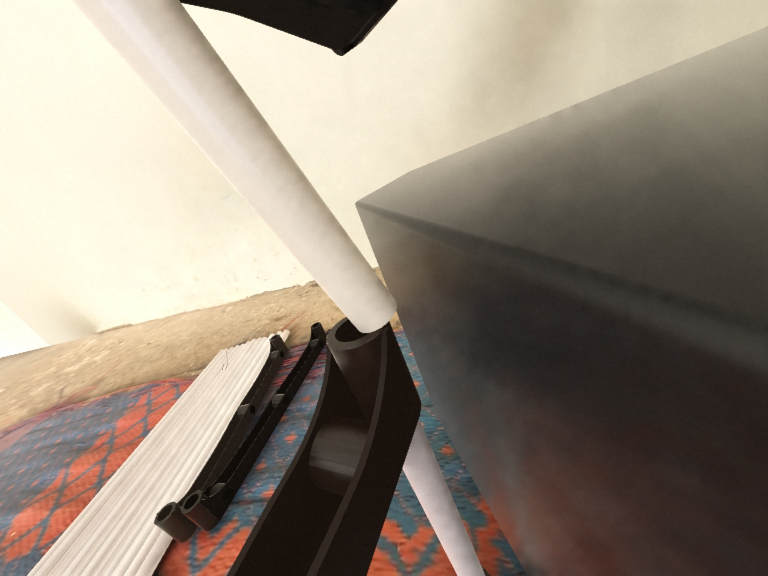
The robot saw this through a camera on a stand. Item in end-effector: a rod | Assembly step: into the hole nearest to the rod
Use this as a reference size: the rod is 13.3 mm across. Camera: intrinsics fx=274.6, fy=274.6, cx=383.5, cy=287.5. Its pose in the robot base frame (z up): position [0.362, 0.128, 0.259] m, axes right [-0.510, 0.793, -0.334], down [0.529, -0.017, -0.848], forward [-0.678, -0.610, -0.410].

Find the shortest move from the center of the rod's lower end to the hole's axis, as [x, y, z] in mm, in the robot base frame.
[2.9, -7.0, 0.0]
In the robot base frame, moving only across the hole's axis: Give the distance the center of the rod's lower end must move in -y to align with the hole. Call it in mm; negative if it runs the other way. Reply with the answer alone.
7.0
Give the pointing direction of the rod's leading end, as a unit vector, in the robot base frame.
[-0.20, 0.12, -0.97]
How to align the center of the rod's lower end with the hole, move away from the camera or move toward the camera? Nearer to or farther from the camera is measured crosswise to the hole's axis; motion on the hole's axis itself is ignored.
away
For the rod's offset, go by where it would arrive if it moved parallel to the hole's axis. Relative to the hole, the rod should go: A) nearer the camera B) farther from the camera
B
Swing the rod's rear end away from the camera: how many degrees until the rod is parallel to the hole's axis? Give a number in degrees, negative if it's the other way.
2.4
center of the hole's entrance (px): (356, 327)
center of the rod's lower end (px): (376, 314)
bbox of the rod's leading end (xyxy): [357, 297, 396, 333]
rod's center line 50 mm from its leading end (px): (242, 145)
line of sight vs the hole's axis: 60.6°
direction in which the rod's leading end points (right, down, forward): [0.52, 0.72, 0.46]
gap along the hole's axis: 2.9 mm
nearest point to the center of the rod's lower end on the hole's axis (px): (352, 319)
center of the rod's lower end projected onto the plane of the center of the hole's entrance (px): (380, 322)
